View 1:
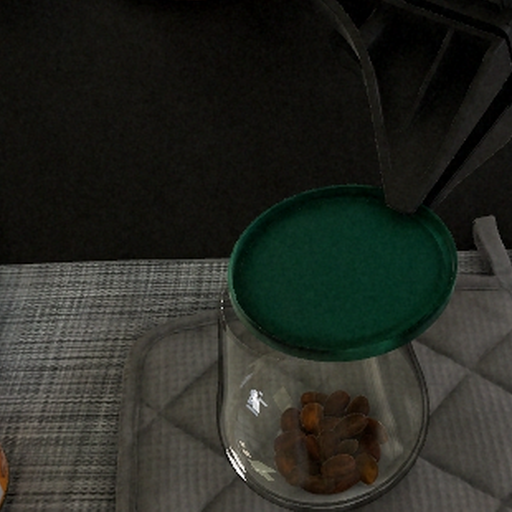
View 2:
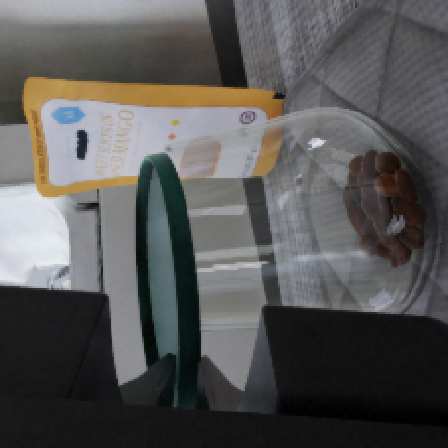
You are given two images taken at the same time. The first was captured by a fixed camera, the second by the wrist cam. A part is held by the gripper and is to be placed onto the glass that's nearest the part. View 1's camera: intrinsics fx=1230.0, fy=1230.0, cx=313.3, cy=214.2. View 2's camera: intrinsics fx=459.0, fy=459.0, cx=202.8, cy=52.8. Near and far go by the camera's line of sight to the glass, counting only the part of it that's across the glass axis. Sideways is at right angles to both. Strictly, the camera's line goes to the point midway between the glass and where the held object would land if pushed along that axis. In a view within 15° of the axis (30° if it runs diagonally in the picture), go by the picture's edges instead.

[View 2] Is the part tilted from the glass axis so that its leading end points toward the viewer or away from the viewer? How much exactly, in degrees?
Away, 1 deg
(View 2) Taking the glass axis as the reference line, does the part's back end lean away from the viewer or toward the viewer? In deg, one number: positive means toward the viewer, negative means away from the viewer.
1
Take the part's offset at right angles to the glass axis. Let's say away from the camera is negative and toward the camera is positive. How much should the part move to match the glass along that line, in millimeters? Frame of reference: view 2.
-6.0 mm
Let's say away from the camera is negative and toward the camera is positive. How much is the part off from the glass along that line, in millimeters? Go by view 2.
+6.0 mm
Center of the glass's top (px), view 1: (305, 294)
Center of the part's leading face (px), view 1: (341, 273)
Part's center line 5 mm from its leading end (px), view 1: (340, 264)
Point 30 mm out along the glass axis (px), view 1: (297, 239)
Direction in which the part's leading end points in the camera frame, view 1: [0.11, 0.73, 0.67]
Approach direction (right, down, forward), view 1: [0.09, 0.72, 0.69]
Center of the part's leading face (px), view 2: (168, 274)
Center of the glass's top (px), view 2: (172, 232)
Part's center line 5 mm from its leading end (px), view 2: (155, 276)
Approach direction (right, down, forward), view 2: [0.96, -0.03, 0.27]
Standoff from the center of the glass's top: 0.40 cm
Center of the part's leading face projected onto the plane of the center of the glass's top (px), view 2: (179, 272)
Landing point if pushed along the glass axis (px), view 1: (342, 280)
